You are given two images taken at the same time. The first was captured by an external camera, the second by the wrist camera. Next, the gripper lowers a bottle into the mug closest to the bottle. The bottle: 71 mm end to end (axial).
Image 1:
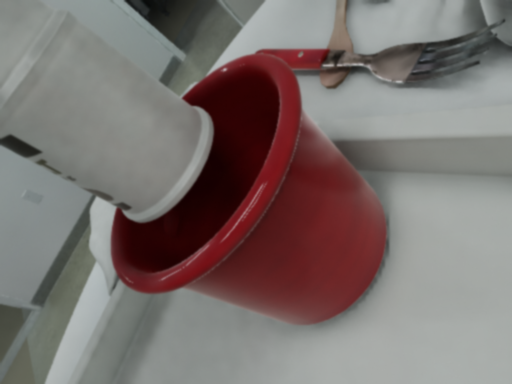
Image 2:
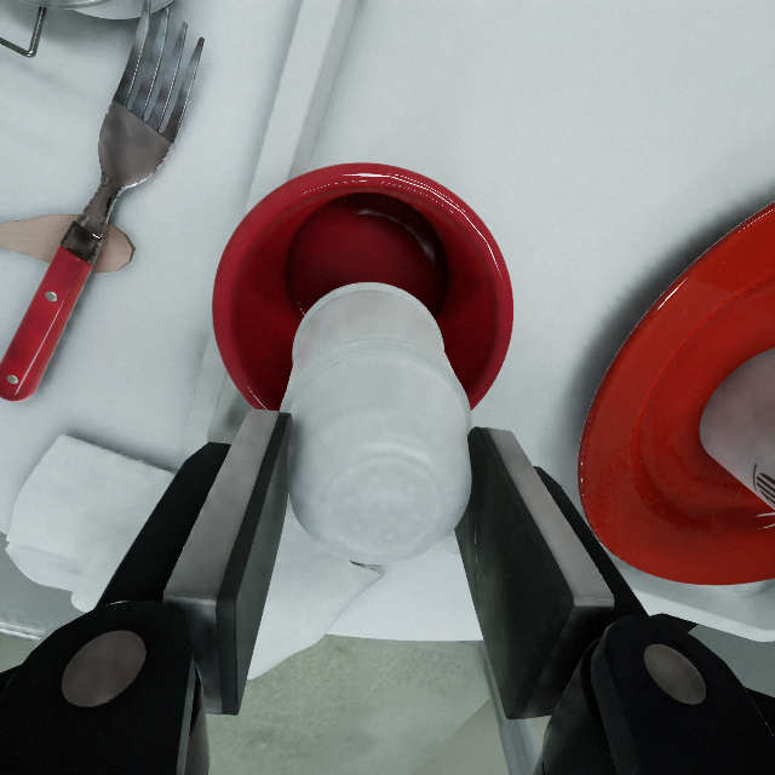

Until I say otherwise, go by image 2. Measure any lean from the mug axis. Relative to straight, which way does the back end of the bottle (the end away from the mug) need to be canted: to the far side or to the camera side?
Far side

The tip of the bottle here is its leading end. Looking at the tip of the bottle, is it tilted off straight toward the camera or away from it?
Away

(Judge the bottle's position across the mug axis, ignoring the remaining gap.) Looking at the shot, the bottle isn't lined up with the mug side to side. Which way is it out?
Right

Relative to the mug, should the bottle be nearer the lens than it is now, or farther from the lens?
Nearer

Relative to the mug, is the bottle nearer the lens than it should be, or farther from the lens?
Farther
